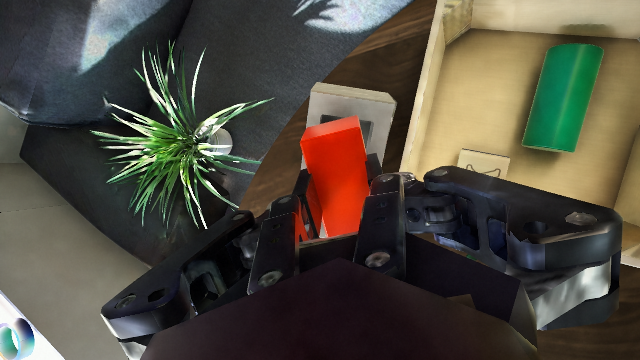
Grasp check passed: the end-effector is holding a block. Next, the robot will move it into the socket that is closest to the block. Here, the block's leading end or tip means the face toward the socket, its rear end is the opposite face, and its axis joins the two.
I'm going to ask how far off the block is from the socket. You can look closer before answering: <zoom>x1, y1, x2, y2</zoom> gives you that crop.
<zoom>240, 80, 420, 260</zoom>
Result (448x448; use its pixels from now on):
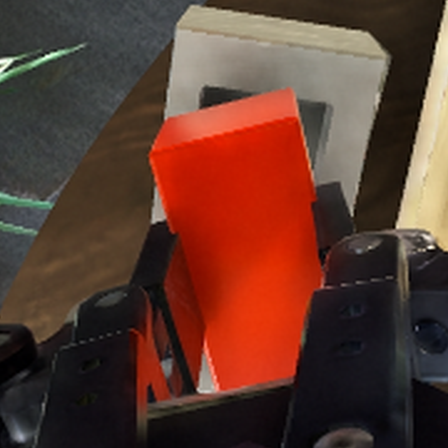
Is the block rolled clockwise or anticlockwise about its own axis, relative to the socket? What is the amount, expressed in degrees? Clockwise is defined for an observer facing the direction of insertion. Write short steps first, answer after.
Across its leading end, its midline runs from (197, 241) to (321, 214)
Matched to the socket, that would run from (196, 217) to (321, 238)
So it's rolled about 23° anticlockwise
Answer: 23 degrees anticlockwise
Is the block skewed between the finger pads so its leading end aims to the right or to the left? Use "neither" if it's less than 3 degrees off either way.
neither
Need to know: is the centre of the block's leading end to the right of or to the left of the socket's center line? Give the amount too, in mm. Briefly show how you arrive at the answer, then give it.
Leading end at (258, 227), socket at (246, 219)
Gap along the axis ≈ 10.8 mm
Pushed straight in, it lands at (259, 212)
Its miss has a component of 12.3 px to the right
Scale that way ≈ 4.16 px/mm
Offset = 12.3 / 4.16 = 3.0 mm
Answer: 3.0 mm right
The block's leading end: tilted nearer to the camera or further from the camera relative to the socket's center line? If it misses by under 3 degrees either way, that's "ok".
ok
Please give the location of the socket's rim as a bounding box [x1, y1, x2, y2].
[168, 84, 334, 340]
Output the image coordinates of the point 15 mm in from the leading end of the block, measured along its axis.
(257, 252)
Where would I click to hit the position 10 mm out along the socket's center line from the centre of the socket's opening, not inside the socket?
(245, 233)
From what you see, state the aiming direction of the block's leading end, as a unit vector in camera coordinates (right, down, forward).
[0.08, -0.36, 0.93]
